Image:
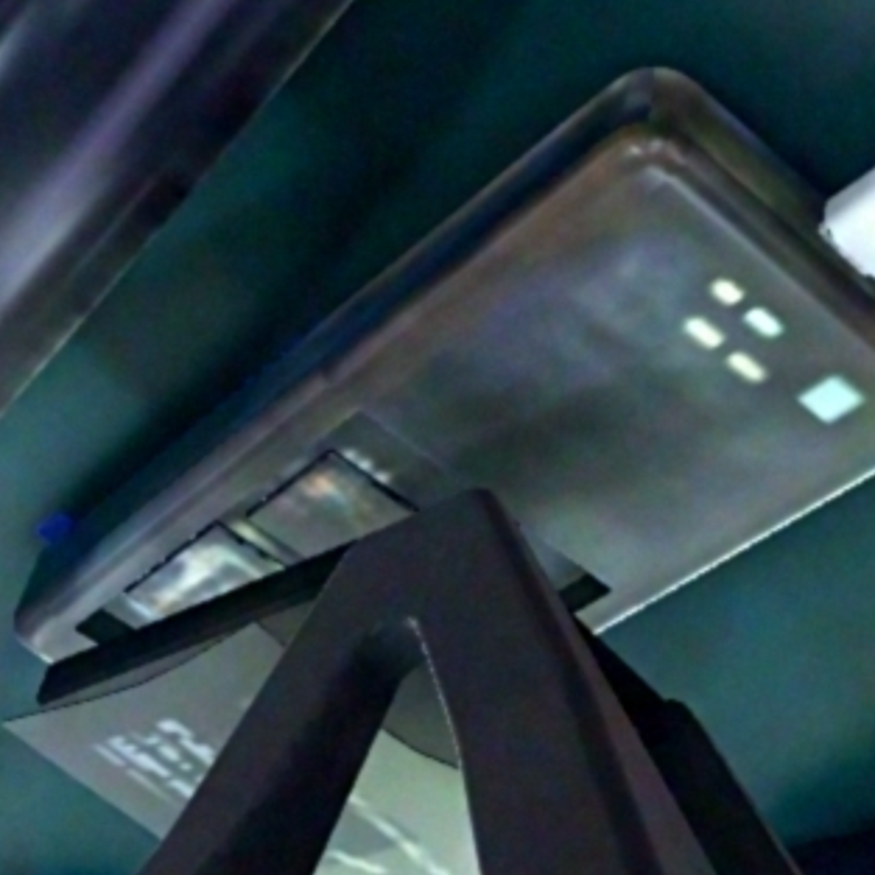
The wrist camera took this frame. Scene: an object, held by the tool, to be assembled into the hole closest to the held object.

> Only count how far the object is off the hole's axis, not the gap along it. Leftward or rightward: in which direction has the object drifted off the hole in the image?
Rightward

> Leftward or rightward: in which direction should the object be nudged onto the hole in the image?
Leftward

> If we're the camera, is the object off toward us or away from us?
toward us

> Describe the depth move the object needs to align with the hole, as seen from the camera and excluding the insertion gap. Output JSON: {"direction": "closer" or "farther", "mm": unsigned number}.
{"direction": "farther", "mm": 20}

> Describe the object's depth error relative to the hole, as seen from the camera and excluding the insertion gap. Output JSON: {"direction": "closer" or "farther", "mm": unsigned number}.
{"direction": "closer", "mm": 20}

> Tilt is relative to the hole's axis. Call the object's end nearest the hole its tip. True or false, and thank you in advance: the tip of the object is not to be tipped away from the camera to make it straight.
False

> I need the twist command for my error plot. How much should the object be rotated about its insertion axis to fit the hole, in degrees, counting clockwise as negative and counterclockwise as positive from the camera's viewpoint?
11°
